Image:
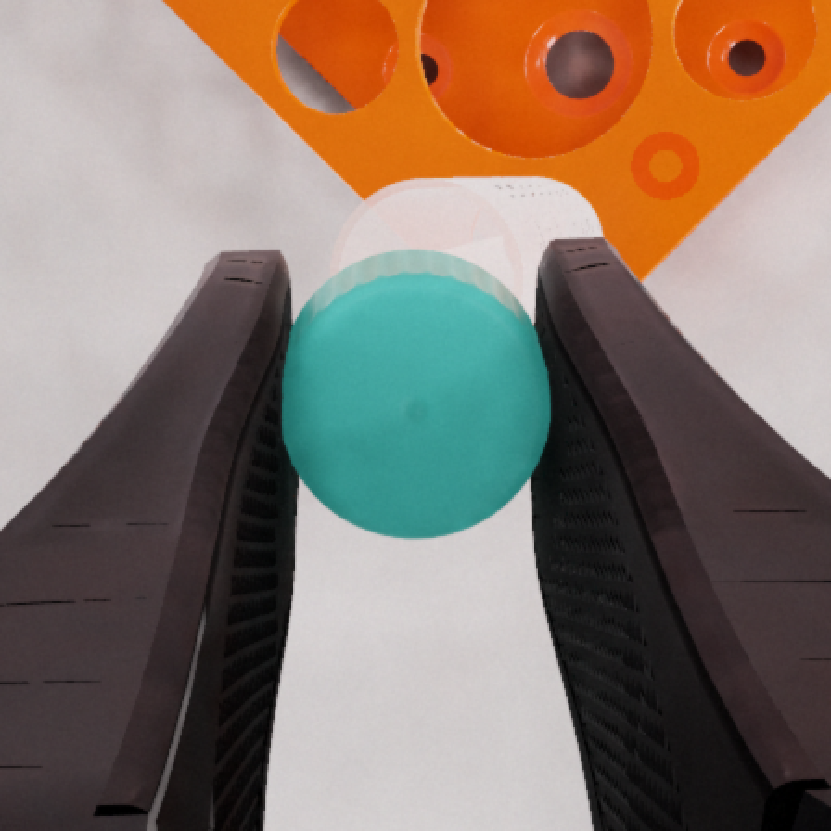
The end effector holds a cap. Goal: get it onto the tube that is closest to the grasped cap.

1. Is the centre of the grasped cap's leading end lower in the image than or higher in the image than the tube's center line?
lower
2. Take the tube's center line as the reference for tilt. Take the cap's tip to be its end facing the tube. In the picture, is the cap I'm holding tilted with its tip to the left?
Yes
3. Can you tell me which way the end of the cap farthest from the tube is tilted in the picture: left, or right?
Right
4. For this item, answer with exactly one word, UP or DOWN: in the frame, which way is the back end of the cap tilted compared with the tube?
DOWN
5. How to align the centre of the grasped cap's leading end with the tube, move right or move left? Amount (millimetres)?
0 mm
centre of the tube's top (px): [424, 277]
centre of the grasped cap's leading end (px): [413, 378]
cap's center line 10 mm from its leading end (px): [415, 408]
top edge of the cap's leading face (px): [413, 248]
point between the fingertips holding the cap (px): [411, 329]
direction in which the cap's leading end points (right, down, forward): [-0.02, -0.11, 0.99]
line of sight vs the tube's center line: 14 degrees
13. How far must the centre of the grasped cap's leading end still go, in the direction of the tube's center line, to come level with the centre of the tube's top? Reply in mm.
Can't tell exactly from nearly end-on: probably 0 to 9 mm. A look from the side would help.
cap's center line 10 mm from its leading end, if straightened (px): [381, 398]
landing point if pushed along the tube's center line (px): [429, 368]
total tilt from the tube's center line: 15 degrees
